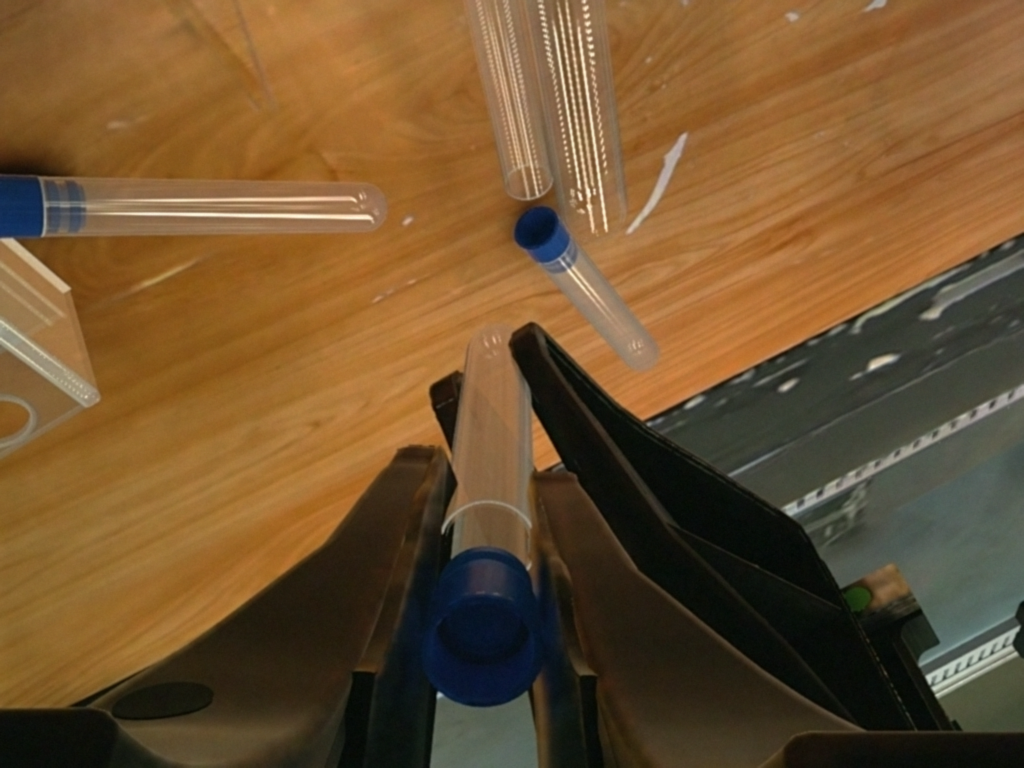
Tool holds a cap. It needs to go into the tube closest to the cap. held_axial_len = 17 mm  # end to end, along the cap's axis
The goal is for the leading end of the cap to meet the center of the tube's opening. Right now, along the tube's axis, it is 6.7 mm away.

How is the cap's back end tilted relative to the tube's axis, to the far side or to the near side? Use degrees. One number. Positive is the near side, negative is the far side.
6
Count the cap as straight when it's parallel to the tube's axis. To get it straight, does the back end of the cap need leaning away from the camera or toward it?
Away from the camera
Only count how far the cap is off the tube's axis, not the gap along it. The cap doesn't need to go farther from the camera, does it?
No, it doesn't.
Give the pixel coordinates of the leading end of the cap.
(485, 584)
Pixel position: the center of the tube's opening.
(487, 544)
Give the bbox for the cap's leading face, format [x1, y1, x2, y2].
[439, 541, 531, 626]
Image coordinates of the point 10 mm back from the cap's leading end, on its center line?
(483, 623)
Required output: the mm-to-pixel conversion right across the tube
8.2
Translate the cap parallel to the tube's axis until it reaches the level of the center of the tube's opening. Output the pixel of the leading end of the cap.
(487, 556)
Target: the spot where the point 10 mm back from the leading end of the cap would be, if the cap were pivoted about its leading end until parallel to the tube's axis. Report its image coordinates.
(483, 631)
